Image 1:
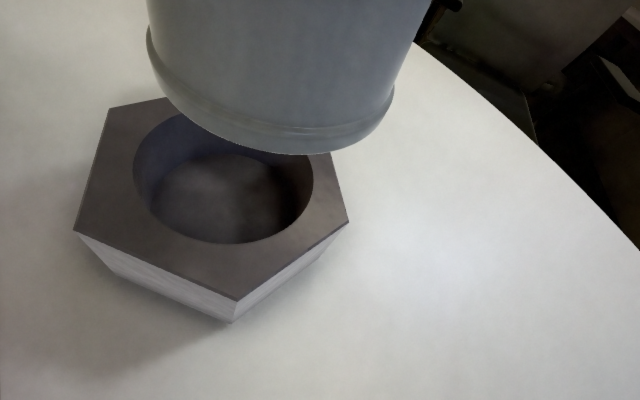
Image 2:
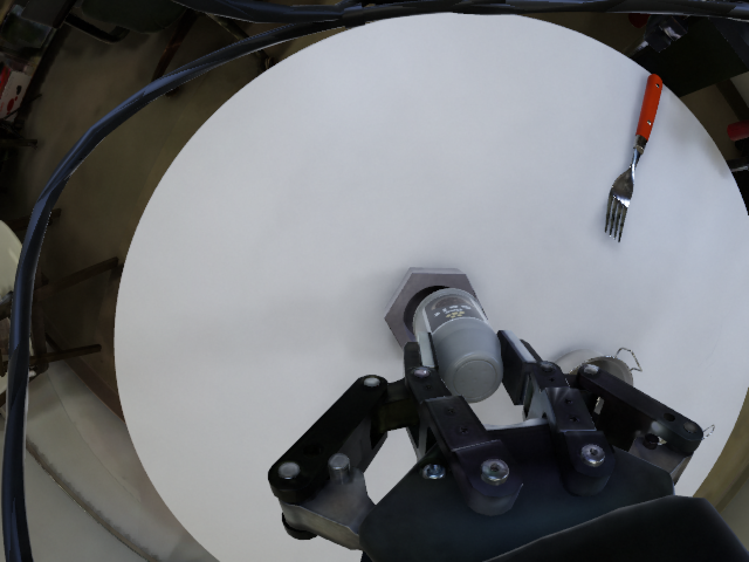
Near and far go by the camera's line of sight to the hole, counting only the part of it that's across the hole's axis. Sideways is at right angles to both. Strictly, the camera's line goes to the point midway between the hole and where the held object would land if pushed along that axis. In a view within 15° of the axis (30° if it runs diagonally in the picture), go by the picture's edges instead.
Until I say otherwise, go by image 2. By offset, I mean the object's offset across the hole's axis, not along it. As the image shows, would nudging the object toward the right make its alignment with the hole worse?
Yes
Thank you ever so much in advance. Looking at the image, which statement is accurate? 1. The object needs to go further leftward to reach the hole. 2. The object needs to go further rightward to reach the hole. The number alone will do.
1
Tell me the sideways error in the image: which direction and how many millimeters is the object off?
Right, 6 mm
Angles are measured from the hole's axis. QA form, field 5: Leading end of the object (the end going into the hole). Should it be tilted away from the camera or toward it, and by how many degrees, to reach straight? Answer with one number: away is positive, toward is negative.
4°
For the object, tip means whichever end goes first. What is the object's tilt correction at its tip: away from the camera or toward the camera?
The tip needs 4° away from the camera.
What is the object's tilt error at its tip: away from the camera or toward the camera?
The tip is off by 4° toward the camera.
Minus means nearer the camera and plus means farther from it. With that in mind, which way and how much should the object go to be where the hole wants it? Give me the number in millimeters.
+5 mm
